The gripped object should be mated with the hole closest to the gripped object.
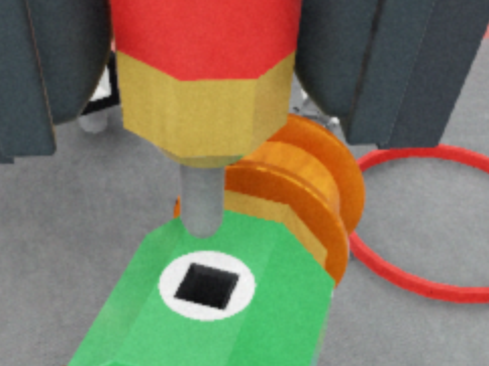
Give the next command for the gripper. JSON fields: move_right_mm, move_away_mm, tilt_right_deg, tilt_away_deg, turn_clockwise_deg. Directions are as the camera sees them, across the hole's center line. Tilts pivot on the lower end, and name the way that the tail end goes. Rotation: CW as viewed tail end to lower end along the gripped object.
{"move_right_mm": 0.6, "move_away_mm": 2.7, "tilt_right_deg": -1, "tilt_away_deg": 2, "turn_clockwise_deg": 0}
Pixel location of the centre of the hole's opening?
(207,284)
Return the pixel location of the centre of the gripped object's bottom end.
(201,229)
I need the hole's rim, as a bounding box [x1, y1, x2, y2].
[175, 262, 238, 307]
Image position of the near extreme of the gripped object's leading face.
(202,243)
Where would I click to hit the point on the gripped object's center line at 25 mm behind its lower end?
(203,30)
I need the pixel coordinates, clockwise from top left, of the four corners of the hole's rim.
(192,262), (238,274), (222,307), (175,295)
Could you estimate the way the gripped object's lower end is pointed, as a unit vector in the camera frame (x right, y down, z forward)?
[-0.15, 0.60, 0.79]
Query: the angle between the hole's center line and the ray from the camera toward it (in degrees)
44°
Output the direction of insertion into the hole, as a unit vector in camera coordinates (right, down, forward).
[-0.12, 0.62, 0.77]
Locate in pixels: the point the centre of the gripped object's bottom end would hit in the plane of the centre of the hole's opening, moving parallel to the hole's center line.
(203,299)
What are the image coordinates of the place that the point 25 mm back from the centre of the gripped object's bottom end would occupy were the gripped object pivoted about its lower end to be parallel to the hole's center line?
(197,25)
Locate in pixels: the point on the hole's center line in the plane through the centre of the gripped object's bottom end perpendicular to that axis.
(206,214)
